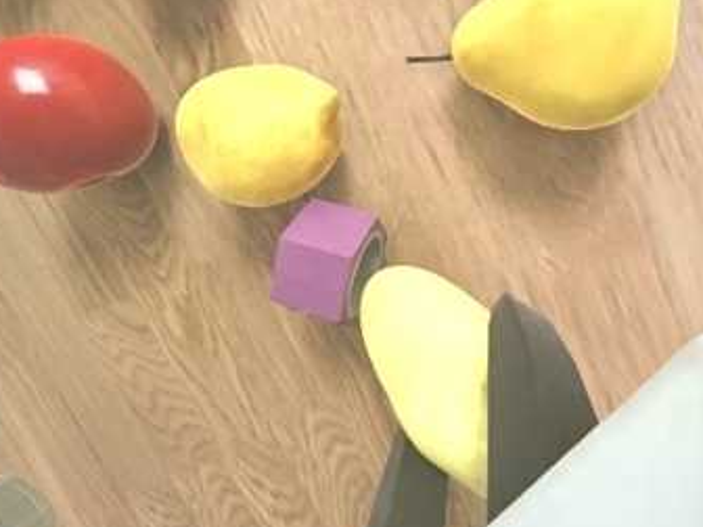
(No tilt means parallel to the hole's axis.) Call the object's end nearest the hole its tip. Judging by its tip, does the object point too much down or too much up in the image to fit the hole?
up
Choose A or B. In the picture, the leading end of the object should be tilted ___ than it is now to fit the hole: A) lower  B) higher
A
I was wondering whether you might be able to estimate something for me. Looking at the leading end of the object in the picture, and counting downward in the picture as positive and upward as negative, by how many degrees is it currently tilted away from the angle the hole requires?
-30.1°
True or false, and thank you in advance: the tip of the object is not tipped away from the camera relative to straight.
False
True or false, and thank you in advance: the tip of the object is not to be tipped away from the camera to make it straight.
True
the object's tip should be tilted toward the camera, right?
yes
